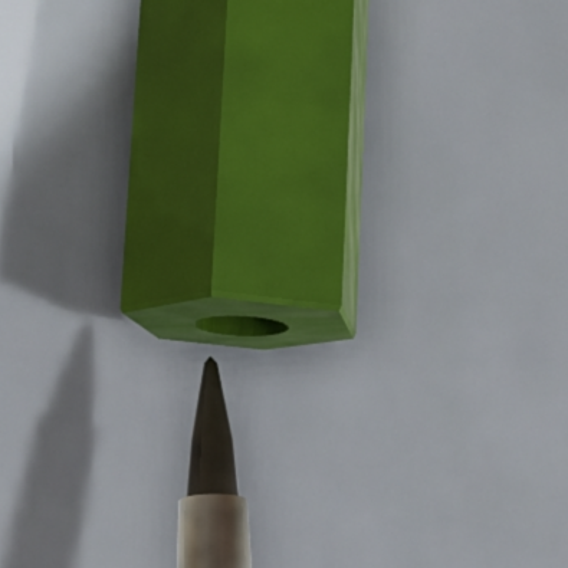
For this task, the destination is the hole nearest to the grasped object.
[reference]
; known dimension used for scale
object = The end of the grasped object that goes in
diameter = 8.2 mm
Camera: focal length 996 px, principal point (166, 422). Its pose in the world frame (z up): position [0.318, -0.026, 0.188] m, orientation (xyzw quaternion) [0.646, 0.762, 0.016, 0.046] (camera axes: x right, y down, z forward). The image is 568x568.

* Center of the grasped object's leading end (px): (210, 355)
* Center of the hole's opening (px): (241, 326)
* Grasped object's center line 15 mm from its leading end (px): (212, 484)
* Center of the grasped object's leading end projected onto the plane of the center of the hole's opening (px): (211, 331)
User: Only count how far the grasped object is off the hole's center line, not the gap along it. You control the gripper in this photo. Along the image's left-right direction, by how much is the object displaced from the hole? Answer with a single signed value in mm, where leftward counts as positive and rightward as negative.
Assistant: +3 mm
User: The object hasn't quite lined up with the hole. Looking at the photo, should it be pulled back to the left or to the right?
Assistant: It should be pulled back to the right.
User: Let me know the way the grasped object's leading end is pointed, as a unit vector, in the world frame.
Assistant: [-0.92, -0.17, -0.35]
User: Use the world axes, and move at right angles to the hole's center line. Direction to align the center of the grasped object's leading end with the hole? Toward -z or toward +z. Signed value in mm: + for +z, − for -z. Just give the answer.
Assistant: 3
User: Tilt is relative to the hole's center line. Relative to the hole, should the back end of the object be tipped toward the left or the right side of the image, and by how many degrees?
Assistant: Toward the left side, 4 degrees
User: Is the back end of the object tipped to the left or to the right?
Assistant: right
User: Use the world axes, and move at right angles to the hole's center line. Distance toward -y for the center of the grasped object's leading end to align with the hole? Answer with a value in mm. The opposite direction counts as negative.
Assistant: -3
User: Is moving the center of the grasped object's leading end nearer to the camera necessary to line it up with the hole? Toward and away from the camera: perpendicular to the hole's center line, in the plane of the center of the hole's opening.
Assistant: Yes
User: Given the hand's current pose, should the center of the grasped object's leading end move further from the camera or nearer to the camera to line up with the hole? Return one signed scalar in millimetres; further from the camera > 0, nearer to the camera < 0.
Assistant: -4
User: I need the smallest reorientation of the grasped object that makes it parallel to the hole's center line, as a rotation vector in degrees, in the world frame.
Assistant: [0, 9, -4]
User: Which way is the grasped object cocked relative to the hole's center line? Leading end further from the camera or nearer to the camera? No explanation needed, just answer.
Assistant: Further
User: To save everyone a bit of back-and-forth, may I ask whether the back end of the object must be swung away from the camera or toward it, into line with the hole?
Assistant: Away
